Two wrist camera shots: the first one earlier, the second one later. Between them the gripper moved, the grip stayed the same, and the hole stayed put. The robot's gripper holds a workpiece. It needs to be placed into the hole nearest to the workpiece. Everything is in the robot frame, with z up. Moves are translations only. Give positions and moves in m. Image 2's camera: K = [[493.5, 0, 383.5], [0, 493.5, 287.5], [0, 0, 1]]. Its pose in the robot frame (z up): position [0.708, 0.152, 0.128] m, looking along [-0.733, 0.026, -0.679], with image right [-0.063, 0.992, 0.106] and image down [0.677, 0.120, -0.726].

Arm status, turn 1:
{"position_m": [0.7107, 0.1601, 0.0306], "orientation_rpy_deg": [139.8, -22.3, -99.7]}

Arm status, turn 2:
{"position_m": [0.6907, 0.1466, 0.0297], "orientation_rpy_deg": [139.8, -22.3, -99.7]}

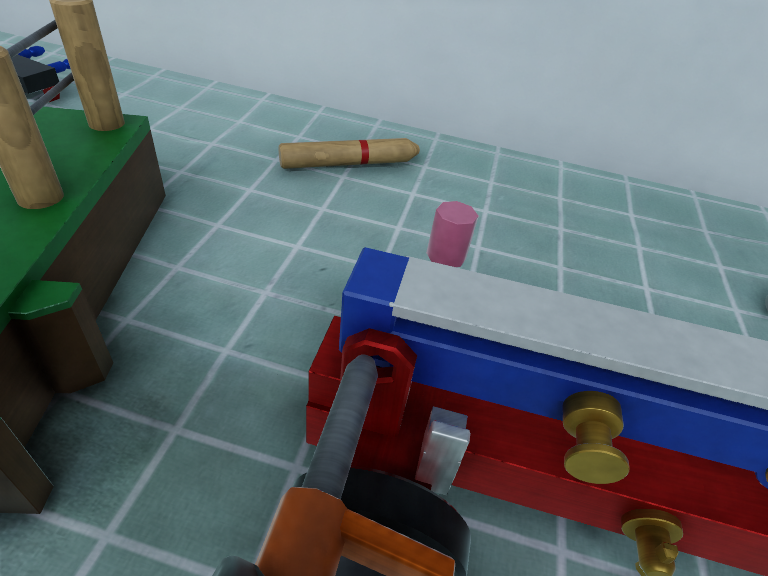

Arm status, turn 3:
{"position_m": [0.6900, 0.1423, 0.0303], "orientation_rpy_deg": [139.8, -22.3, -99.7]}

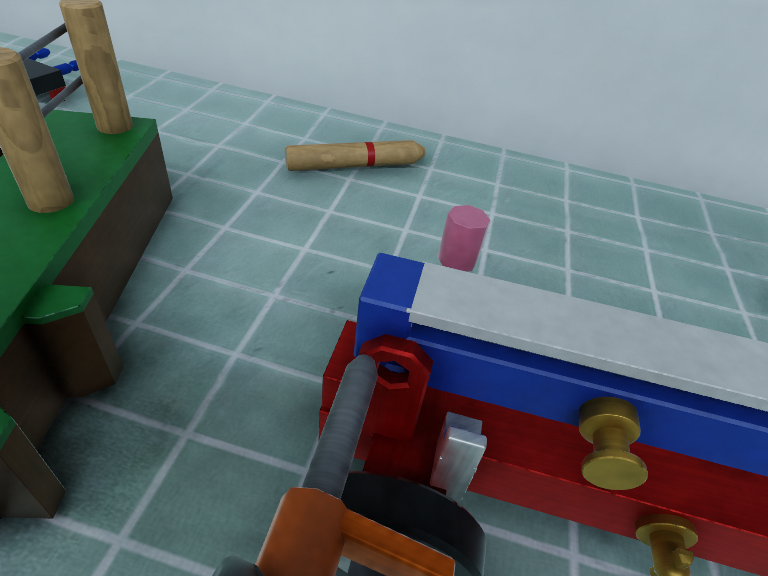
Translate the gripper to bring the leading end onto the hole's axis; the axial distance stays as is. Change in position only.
[0.0012, 0.0067, -0.0067]
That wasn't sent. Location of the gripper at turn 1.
[0.7107, 0.1601, 0.0306]
